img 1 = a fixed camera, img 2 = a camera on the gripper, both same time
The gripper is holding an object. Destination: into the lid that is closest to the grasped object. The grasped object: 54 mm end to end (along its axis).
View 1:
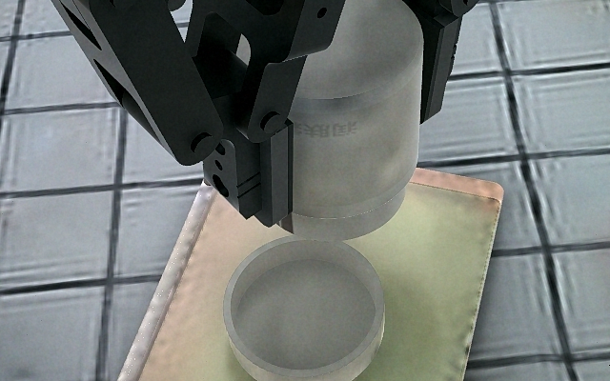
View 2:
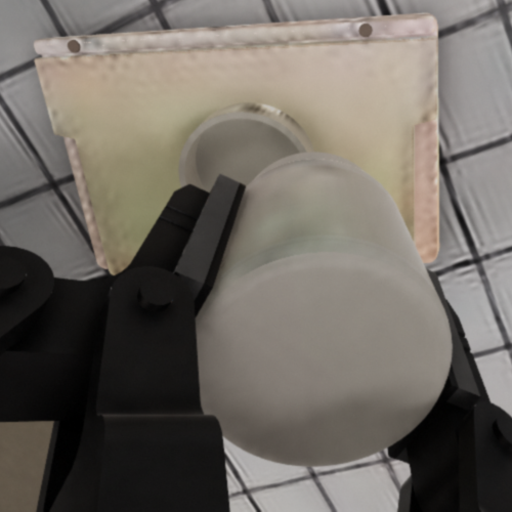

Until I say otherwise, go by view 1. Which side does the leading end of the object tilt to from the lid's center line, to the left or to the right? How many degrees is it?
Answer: Left, 1 deg
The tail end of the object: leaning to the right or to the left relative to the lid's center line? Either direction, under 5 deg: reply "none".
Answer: none
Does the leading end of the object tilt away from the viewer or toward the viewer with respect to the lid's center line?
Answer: Toward
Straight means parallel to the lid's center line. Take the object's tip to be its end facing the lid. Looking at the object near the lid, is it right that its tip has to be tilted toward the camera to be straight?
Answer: No
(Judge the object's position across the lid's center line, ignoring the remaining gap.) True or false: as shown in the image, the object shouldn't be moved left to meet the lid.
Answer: False
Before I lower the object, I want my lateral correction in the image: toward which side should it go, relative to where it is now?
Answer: The left.
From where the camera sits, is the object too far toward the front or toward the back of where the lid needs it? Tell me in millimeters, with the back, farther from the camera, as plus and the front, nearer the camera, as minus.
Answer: +22.6 mm
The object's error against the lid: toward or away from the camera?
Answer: Away
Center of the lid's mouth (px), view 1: (303, 302)
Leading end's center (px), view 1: (331, 183)
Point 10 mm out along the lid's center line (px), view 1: (300, 285)
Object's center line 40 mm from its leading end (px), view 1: (326, 76)
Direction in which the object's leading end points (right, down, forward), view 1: [0.05, 0.67, 0.74]
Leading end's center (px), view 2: (312, 220)
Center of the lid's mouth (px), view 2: (245, 177)
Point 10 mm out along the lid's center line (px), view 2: (238, 190)
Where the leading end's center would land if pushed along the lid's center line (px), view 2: (319, 182)
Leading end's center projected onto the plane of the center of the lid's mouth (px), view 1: (335, 232)
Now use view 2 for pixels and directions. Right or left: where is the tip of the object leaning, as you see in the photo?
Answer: left
